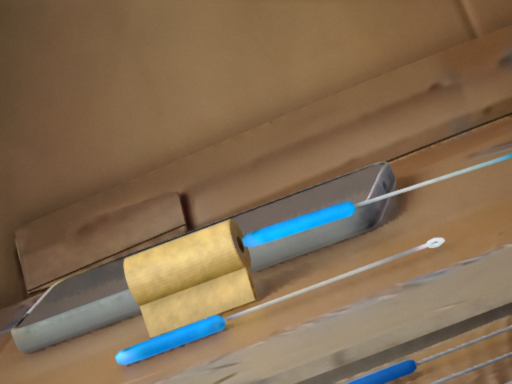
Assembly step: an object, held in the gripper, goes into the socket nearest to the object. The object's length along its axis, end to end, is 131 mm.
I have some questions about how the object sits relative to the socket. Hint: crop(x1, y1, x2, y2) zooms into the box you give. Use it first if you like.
crop(230, 190, 330, 290)
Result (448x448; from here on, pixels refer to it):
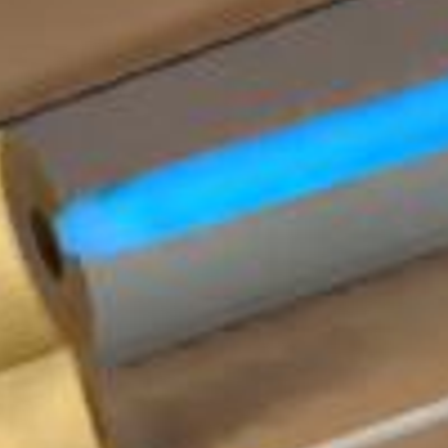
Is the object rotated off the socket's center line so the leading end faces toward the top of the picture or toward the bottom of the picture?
Up
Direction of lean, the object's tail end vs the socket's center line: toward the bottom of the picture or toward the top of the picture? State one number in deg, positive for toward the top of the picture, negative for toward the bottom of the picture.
-2
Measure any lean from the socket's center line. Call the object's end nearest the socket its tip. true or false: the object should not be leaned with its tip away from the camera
false
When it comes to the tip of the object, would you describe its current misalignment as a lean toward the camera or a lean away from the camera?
Toward
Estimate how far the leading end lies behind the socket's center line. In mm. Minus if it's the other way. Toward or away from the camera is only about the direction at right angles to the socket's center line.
1.9
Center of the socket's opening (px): (46, 243)
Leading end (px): (57, 235)
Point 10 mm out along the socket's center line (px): (153, 204)
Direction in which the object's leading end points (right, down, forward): [-0.95, 0.31, 0.10]
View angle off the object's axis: 84°
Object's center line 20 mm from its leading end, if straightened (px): (272, 156)
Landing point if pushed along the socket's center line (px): (50, 238)
